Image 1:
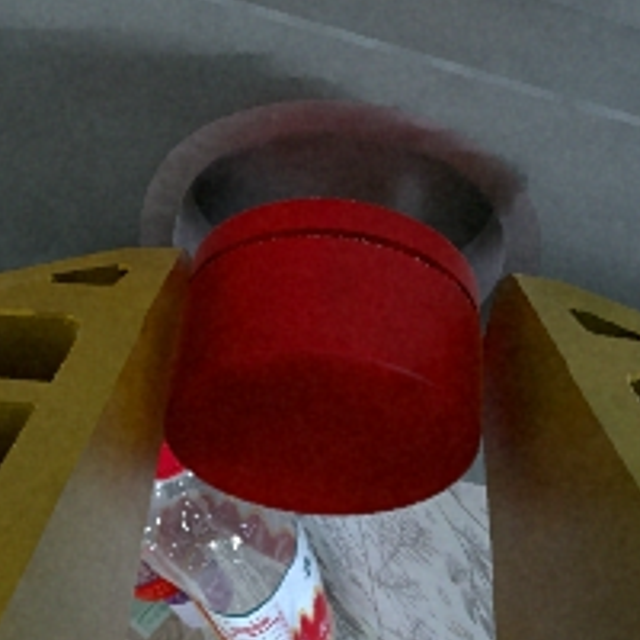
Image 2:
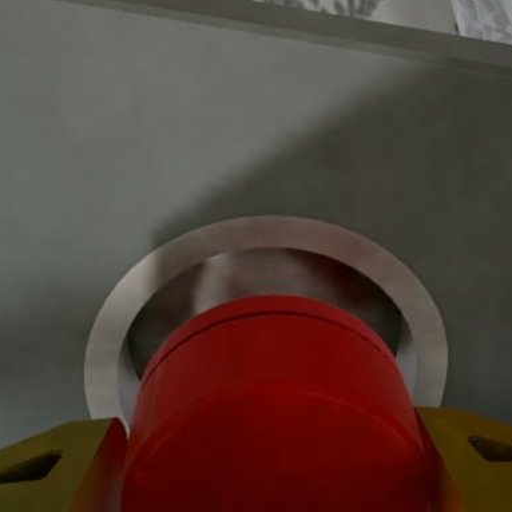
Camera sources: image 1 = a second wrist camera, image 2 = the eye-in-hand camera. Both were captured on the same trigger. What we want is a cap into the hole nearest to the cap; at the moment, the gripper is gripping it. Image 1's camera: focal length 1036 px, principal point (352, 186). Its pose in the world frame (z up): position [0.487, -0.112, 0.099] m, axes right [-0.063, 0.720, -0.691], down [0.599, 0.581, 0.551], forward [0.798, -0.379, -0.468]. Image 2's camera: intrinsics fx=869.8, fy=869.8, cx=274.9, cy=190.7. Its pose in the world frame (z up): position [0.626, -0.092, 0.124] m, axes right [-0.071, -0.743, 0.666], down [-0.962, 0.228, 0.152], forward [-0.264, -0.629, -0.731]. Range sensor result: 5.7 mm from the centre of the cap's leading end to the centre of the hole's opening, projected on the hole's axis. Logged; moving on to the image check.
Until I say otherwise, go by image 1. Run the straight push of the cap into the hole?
Yes. It's lined up and straight, so push it straight in.
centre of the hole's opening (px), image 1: (336, 252)
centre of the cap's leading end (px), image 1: (331, 296)
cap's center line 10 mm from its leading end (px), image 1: (323, 381)
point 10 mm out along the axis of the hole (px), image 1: (329, 331)
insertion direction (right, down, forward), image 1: [0.05, -0.72, 0.69]
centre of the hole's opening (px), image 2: (269, 383)
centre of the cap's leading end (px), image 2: (272, 412)
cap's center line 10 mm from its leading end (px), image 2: (276, 473)
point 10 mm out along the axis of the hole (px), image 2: (272, 438)
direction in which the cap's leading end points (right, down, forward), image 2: [-0.04, -0.36, 0.93]
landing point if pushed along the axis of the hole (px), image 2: (270, 382)
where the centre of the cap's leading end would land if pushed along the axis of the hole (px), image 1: (334, 252)
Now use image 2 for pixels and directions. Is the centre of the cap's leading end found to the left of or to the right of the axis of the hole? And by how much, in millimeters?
right, 0.2 mm
